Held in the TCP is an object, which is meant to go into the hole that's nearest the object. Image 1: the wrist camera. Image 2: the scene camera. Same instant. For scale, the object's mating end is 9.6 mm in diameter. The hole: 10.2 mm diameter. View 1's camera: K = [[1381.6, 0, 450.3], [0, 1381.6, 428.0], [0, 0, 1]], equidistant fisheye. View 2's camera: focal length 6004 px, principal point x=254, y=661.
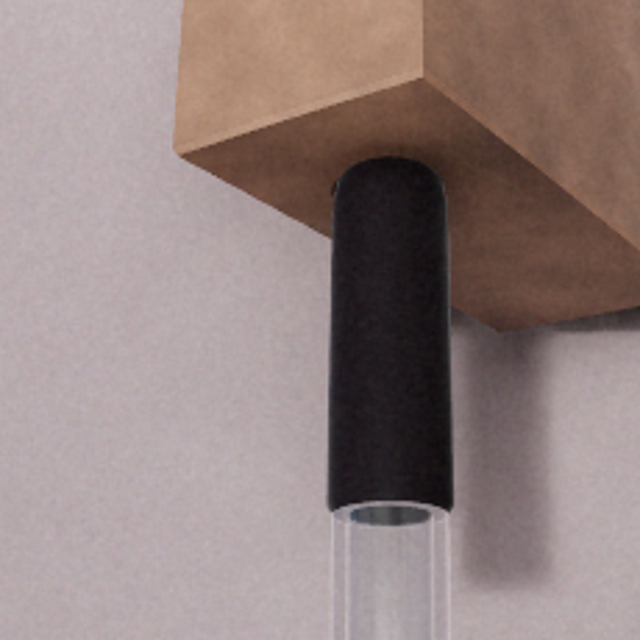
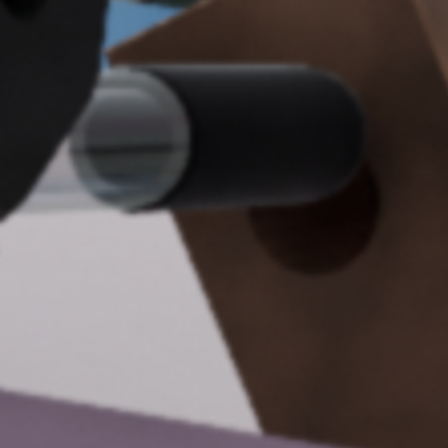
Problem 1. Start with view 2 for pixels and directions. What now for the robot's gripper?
Swing the object's back end 3.0° down in the image, pivoting on its leading end. Move the object 5 mm down in the image and 2 mm farther from the camera. Then guide it straight in.
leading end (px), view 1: x=390, y=178
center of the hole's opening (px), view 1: x=390, y=191
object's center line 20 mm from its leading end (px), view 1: x=389, y=407
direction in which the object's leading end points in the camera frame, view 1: [-0.01, -0.95, 0.30]
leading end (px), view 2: x=314, y=133
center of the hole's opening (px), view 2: x=312, y=202
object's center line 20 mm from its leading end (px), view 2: x=187, y=137
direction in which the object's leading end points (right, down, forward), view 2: [0.43, -0.09, 0.90]
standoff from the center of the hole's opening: 1 mm
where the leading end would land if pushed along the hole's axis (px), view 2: x=321, y=132
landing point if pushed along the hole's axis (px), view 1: x=390, y=167
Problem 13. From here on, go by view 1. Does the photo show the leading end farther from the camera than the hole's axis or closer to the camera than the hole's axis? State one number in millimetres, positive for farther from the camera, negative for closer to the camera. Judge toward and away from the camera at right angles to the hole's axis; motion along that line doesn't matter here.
-5
